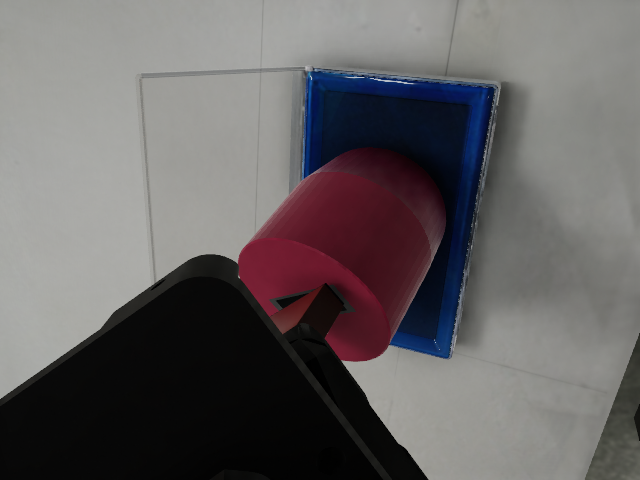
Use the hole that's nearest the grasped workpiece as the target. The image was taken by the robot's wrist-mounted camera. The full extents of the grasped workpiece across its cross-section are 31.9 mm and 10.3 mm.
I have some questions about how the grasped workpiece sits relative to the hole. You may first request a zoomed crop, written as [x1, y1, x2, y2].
[260, 220, 410, 370]
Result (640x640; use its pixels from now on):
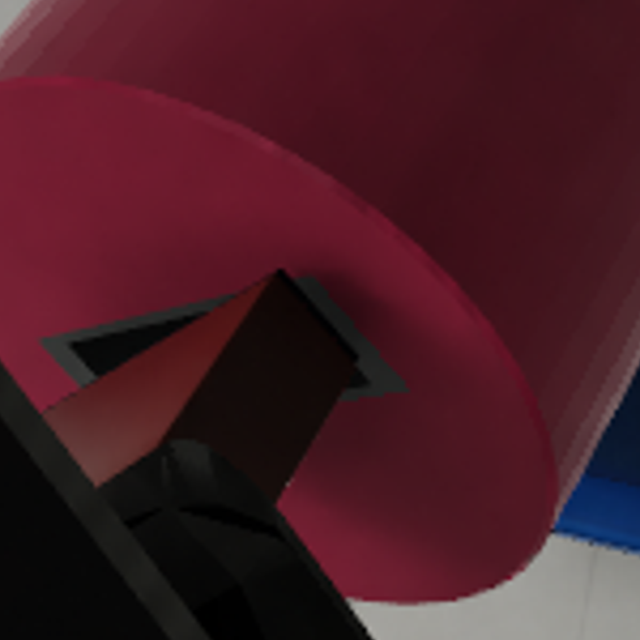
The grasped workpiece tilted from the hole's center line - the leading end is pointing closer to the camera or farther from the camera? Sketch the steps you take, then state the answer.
If it were straight, the grasped workpiece would be seen about 61° from end-on
It's seen about 45° from end-on
Its back end leans 61 - 45 = 16° closer to the camera, so its leading end points farther from the camera
Final answer: farther
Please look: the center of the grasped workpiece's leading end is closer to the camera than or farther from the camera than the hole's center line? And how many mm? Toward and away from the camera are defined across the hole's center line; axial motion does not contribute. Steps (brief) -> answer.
Leading end at (194, 384), hole at (211, 363)
Gap along the axis ≈ 6.9 mm
Pushed straight in, it lands at (234, 325)
Its miss has a component of 44.1 px closer to the camera
Scale that way ≈ 5.88 px/mm
Offset = 44.1 / 5.88 = 7.5 mm
Final answer: 7.5 mm closer
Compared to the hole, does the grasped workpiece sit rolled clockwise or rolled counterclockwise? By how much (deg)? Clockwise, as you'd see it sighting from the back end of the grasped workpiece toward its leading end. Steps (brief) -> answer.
Across its leading end, its midline runs from (154, 339) to (234, 428)
Matched to the hole, that would run from (159, 337) to (228, 431)
So it's rolled about 7° counterclockwise
Final answer: 7° counterclockwise
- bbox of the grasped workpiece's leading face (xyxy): [39, 262, 364, 493]
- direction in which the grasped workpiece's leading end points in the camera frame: [0.38, -0.49, 0.79]
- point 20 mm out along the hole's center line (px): (93, 536)
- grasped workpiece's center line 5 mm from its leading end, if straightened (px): (164, 428)
